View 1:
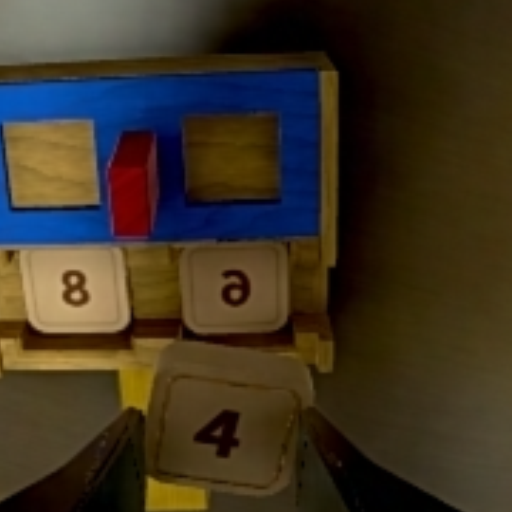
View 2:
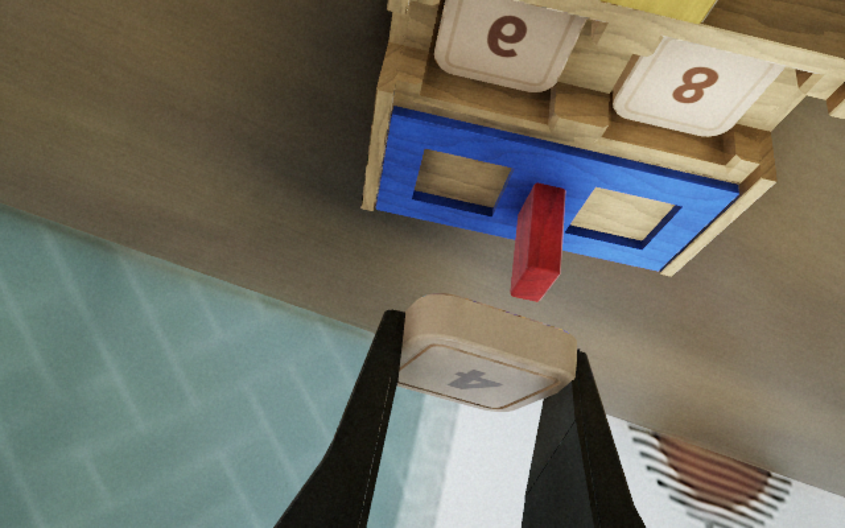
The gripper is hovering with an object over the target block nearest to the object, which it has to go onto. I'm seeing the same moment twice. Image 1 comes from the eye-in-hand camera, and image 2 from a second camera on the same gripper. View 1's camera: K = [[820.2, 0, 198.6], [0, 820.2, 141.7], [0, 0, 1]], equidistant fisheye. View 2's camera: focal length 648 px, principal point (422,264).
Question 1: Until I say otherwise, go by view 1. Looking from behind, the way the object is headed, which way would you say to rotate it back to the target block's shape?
Counterclockwise.
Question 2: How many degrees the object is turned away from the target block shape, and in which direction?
13° clockwise
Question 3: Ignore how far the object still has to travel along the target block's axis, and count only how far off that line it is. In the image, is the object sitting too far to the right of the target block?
No
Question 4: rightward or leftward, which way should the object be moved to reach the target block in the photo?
rightward
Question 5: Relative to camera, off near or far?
Near
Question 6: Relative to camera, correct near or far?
Far
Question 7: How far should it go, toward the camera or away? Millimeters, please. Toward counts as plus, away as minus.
-9 mm
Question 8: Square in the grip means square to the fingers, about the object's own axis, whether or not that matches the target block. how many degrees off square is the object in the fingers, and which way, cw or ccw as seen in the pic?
12° cw
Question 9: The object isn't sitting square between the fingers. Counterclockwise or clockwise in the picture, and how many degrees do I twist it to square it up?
Counterclockwise, 12°
